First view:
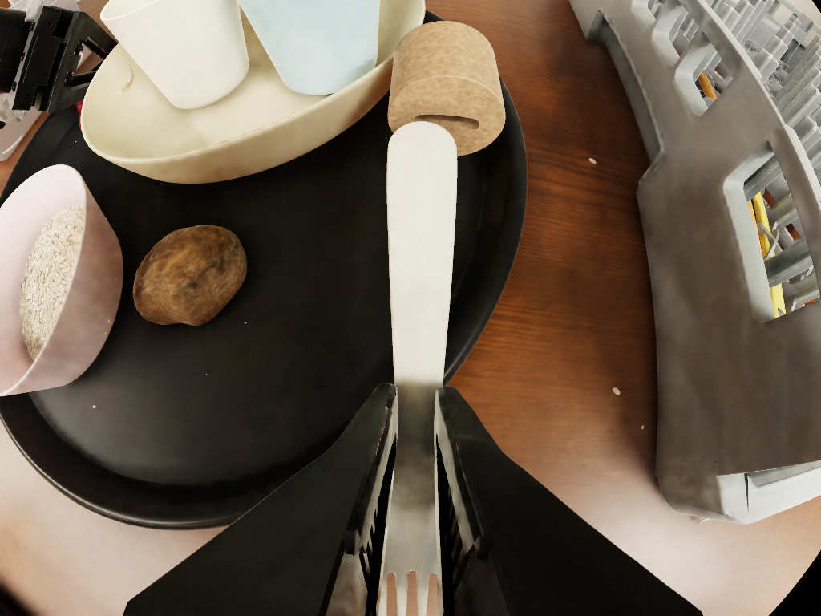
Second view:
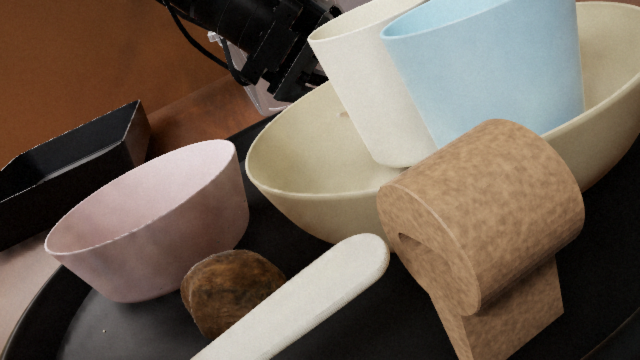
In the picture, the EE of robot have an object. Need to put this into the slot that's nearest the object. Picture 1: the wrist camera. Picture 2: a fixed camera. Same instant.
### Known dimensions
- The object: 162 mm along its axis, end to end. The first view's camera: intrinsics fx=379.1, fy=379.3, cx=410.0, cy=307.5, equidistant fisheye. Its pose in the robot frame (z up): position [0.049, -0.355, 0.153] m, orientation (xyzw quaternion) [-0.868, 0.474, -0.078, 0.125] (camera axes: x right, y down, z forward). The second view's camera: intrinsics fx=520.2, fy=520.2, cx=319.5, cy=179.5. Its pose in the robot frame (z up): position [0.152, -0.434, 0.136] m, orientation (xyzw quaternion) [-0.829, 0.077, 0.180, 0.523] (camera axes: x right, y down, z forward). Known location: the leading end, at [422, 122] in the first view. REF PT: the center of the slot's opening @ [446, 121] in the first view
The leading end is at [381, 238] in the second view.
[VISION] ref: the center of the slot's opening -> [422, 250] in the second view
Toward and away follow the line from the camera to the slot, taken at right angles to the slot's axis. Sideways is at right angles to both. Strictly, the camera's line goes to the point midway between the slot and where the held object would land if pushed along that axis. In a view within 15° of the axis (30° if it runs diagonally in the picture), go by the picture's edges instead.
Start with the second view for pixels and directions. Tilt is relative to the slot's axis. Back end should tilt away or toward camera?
toward
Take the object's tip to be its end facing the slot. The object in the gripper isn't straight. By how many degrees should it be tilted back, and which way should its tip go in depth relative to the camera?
3°, tip away from the camera
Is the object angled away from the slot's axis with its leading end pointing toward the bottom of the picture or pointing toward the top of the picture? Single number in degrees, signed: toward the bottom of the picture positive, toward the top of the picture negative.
-5
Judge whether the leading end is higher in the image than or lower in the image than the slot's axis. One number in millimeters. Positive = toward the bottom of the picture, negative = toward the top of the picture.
-9.0
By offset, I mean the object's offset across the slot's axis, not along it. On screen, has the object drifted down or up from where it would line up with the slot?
Up
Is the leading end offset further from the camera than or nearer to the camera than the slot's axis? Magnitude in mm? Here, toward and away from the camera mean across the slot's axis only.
4.2 mm further
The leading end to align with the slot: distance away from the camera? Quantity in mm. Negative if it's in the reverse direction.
-4.2
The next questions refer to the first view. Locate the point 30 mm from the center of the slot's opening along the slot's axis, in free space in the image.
[448, 187]
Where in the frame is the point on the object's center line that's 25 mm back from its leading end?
[422, 185]
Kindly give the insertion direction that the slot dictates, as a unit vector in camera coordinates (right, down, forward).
[0.03, -0.96, 0.29]
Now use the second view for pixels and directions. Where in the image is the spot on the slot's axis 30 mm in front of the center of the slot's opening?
[332, 312]
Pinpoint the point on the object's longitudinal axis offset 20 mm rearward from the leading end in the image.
[326, 283]
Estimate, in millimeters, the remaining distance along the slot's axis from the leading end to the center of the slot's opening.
6.5 mm
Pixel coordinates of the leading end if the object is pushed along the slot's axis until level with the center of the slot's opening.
[399, 226]
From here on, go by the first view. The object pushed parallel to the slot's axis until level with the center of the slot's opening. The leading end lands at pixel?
[423, 110]
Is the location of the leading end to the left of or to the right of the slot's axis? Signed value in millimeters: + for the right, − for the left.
-8.2
